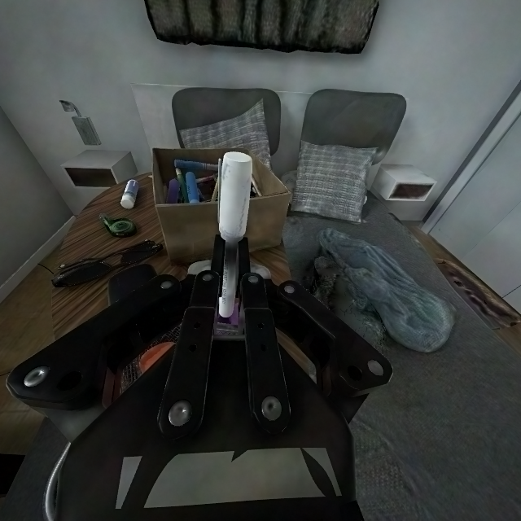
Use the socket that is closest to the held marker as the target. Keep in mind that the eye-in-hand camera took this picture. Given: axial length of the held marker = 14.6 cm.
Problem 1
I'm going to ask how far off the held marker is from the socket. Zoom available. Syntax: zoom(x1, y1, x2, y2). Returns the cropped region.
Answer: zoom(170, 260, 270, 360)
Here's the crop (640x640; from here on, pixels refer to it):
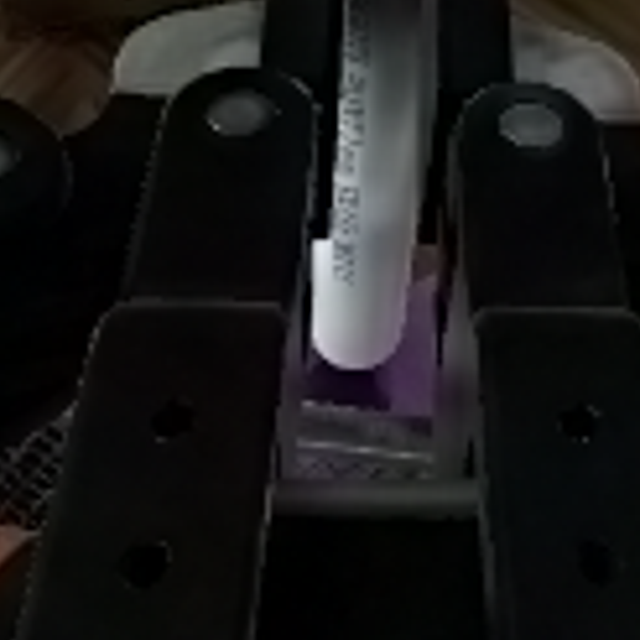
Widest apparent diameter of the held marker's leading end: 90 px
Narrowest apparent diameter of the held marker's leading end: 77 px
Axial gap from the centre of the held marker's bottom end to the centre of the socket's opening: 17 mm
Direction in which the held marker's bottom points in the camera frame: [-0.16, 0.71, 0.69]
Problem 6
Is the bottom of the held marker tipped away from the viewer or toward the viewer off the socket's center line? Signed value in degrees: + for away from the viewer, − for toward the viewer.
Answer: 0.7
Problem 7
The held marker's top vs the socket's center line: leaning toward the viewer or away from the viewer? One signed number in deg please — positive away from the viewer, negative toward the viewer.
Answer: -0.7
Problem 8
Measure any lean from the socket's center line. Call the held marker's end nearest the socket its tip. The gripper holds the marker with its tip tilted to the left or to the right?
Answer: The tip is tilted to the left.
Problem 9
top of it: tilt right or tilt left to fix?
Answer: left
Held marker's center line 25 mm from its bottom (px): [364, 237]
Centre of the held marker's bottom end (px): [357, 332]
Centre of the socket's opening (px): [348, 391]
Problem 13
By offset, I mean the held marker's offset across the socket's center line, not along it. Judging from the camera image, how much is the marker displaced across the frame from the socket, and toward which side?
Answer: 2 mm toward the right
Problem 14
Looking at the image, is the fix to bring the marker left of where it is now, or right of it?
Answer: The fix is to bring it left.
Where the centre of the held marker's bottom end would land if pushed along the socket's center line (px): [358, 388]
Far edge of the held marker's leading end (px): [355, 294]
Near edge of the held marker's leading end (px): [358, 372]
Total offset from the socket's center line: 2 mm
